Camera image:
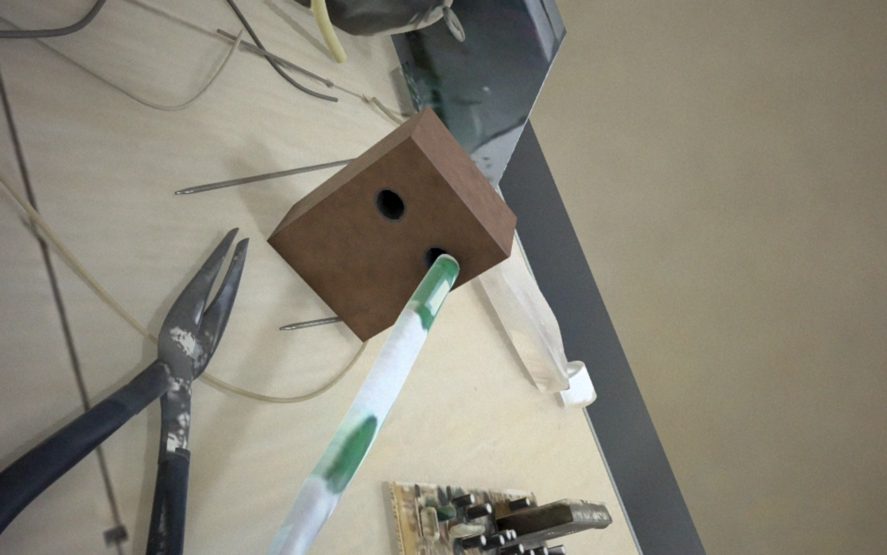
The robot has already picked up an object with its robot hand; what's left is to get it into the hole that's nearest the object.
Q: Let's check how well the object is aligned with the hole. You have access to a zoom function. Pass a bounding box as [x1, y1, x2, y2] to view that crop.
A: [380, 230, 490, 340]
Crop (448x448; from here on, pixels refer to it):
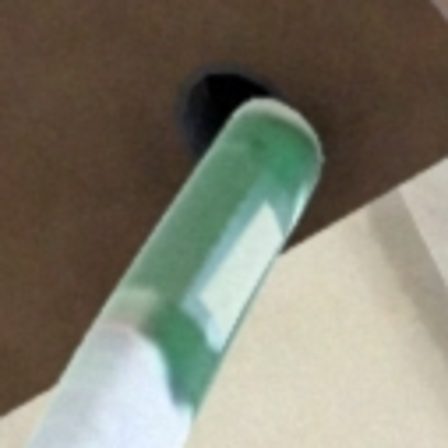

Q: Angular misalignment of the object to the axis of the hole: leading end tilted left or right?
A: right

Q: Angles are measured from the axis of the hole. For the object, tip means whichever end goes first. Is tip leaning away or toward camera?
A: toward

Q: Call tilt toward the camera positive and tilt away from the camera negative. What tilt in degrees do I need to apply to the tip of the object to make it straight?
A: -7°
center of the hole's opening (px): (237, 129)
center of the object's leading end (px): (277, 144)
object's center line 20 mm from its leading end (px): (209, 264)
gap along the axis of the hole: 2.1 mm
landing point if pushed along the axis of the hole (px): (280, 133)
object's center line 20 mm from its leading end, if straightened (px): (243, 255)
